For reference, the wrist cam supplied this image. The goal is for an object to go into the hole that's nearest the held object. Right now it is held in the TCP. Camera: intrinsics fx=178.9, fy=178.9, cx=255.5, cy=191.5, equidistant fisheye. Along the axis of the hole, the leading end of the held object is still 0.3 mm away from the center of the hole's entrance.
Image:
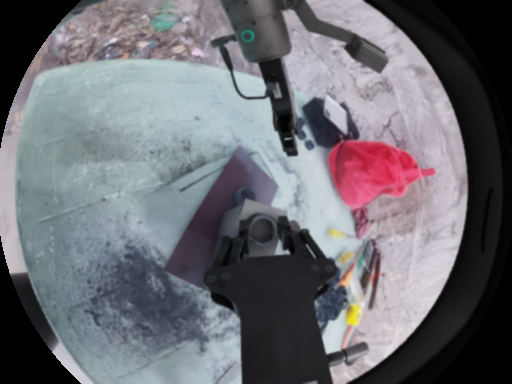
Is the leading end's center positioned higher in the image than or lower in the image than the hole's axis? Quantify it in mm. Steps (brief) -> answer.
Leading end at (263, 230), hole at (258, 227)
Gap along the axis ≈ 0.3 mm
Pushed straight in, it lands at (263, 230)
Its miss has a component of 3.6 px toward the bottom of the picture
Scale that way ≈ 0.93 px/mm
Offset = 3.6 / 0.93 = 3.9 mm
Answer: Lower, 3.9 mm
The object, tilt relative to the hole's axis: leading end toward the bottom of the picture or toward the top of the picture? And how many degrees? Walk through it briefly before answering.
Leading end at (263, 230)
10 mm back along its center line: (263, 229)
If it were straight, that would be at (263, 229)
The difference has a component of 0.0 px toward the bottom of the picture
At about 0.99 px/mm, that's 0.0 / 0.99 = 0.0 mm
Its tail end leans asin(0.0 / 10) = 0° that way
Answer: 0 degrees
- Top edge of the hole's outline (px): (258, 212)
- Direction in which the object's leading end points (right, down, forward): [0.00, 0.33, 0.94]
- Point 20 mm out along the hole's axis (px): (259, 224)
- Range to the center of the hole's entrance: 19.0 cm
